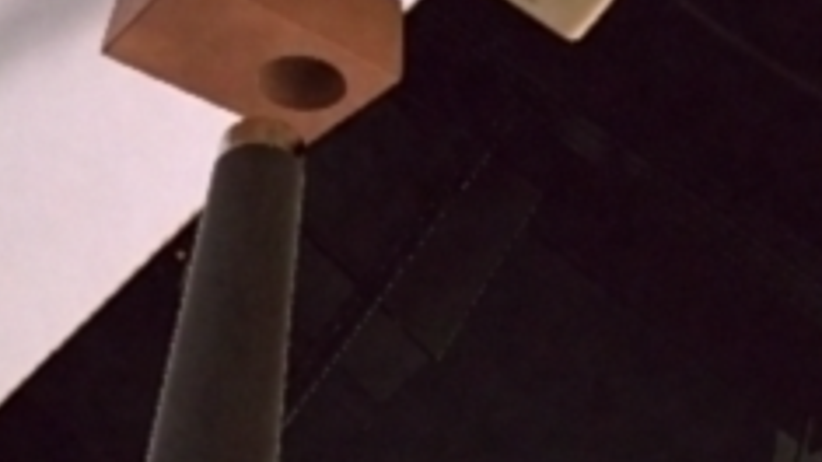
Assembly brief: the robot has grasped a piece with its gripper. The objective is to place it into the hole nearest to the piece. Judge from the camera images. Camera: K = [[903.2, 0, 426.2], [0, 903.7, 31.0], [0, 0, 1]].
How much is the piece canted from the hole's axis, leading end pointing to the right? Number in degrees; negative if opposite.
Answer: -1

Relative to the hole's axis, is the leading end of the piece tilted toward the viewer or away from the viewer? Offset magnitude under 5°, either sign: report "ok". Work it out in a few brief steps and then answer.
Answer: If it were straight, the piece would be seen about 58° from end-on
It's seen about 43° from end-on
Its tail end leans 58 - 43 = 15° toward the viewer, so its leading end points away from the viewer
=> away
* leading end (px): [263, 145]
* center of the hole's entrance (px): [301, 84]
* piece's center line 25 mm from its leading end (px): [252, 234]
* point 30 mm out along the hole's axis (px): [287, 201]
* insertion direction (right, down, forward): [0.01, -0.77, 0.64]
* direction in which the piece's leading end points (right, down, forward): [-0.06, -0.59, 0.81]
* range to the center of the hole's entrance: 20.7 cm
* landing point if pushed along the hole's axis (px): [272, 81]
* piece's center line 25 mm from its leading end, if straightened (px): [247, 253]
